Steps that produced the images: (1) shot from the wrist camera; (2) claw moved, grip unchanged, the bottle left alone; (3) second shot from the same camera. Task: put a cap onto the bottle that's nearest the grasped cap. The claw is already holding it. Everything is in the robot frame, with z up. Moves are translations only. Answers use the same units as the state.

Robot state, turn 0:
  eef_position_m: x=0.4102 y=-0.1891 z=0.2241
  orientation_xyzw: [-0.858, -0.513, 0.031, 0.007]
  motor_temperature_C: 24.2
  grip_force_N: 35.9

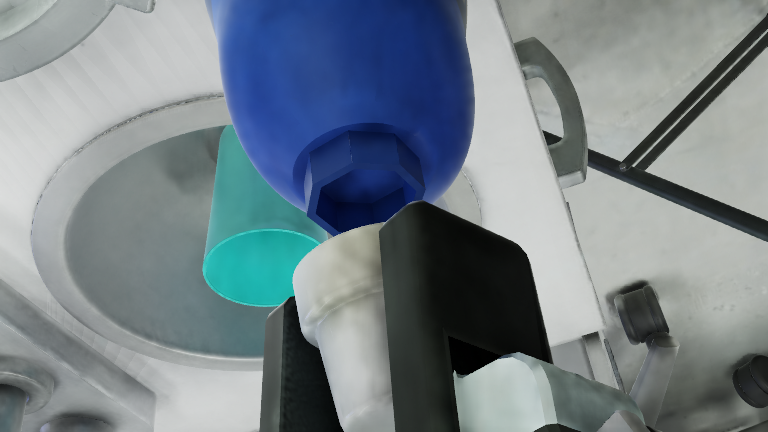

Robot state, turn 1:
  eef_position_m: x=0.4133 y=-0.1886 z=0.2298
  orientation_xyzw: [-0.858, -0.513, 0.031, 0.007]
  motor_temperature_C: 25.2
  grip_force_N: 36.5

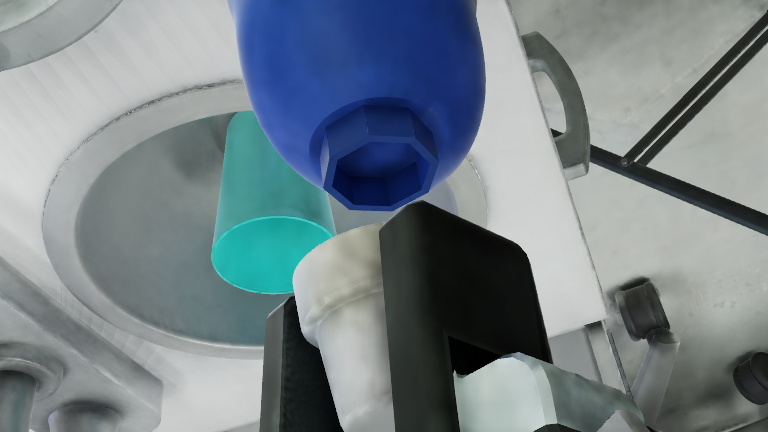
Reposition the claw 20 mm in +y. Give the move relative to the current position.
x=0.0000 y=0.0200 z=0.0000

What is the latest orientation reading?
[-0.858, -0.513, 0.031, 0.007]
